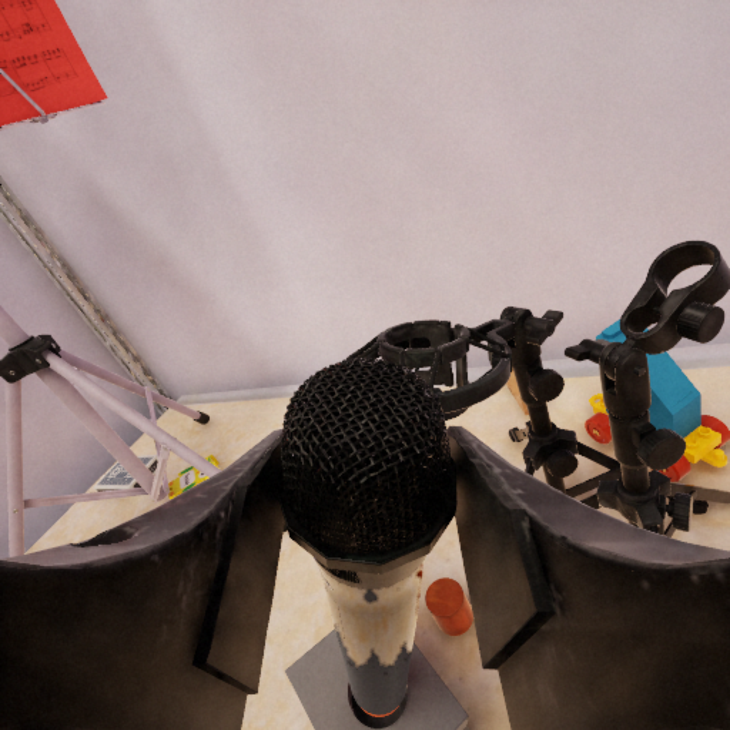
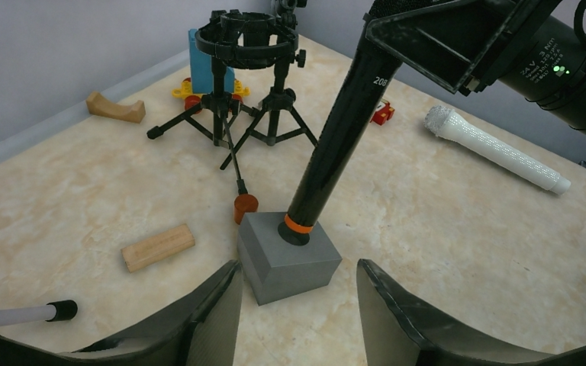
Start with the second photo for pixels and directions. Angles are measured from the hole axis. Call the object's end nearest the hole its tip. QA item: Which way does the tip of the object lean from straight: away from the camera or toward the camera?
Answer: The tip leans 3.6° toward the camera.

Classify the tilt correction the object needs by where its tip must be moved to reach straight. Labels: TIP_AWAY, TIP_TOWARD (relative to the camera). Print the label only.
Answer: TIP_AWAY

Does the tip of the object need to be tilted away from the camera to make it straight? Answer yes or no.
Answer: yes

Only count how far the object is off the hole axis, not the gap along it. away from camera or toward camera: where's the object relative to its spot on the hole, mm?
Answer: away from camera, 2 mm
